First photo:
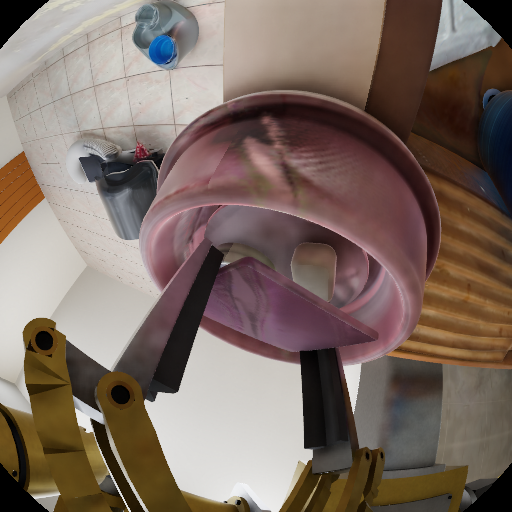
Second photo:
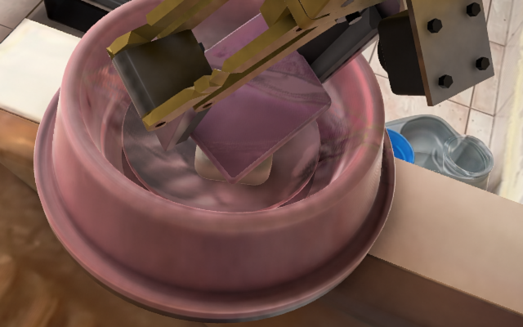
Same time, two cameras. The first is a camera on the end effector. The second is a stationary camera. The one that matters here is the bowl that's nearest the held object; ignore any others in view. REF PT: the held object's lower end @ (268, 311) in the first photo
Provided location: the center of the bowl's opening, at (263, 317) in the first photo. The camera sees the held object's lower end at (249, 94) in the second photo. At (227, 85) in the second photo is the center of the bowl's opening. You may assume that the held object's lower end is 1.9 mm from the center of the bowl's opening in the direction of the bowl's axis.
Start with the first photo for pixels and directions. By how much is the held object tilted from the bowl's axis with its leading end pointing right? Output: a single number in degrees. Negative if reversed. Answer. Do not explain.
0
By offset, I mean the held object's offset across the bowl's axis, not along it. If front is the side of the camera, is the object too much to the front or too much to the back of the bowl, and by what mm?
Too much to the front, 13 mm.
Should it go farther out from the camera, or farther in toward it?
Farther out from the camera, 13 mm.
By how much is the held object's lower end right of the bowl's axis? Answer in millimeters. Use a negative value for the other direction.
2
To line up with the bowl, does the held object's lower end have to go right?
no
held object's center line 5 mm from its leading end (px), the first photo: (265, 319)
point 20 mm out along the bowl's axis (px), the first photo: (252, 348)
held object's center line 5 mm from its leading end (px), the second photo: (250, 88)
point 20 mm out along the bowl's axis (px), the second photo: (230, 57)
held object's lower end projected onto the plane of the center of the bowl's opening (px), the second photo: (249, 97)
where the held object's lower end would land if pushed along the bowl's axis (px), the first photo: (269, 308)
